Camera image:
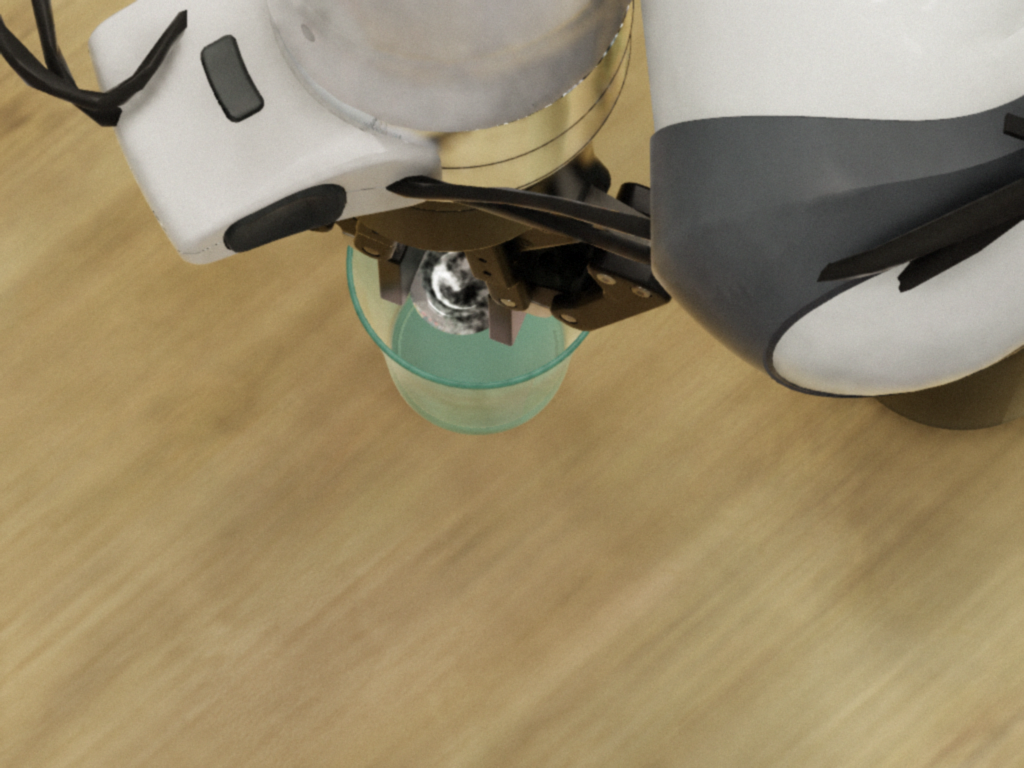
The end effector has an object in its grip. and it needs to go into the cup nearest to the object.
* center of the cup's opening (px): (478, 262)
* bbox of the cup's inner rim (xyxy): [352, 145, 604, 382]
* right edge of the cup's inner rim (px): (604, 262)
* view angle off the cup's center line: 20 degrees
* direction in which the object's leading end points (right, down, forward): [0.01, 0.31, 0.95]
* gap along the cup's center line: 0.0083 m
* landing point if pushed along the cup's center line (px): (462, 294)
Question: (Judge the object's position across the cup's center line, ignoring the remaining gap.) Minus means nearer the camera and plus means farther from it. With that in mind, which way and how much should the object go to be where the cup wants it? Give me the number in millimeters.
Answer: +9.8 mm
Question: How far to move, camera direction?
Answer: 9.8 mm away from the camera.
